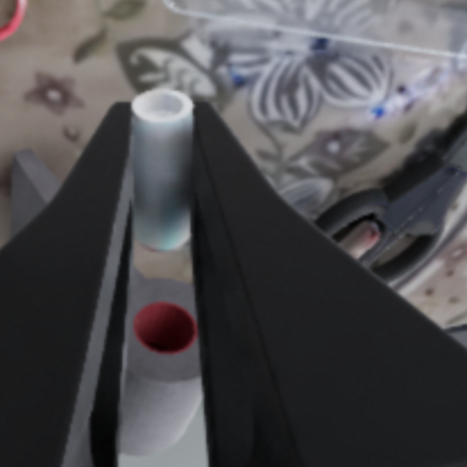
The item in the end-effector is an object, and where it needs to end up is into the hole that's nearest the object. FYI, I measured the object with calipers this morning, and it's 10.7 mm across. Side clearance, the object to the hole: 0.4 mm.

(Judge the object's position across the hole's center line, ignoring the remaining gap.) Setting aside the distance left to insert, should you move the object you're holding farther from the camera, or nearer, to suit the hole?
Nearer
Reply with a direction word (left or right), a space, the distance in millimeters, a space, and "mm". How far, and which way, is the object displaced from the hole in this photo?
left 6 mm
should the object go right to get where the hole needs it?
yes
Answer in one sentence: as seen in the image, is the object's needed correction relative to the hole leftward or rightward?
Its needed correction is rightward.
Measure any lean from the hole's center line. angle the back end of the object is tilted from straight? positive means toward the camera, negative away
-3°
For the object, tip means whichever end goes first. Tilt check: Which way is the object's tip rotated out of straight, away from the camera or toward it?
The tip is rotated 3° toward the camera.
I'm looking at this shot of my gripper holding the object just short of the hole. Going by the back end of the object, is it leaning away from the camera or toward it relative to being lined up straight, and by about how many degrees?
Away from the camera, 3°
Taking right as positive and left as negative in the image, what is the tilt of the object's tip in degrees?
10°
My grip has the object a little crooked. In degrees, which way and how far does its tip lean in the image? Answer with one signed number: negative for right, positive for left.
-10°
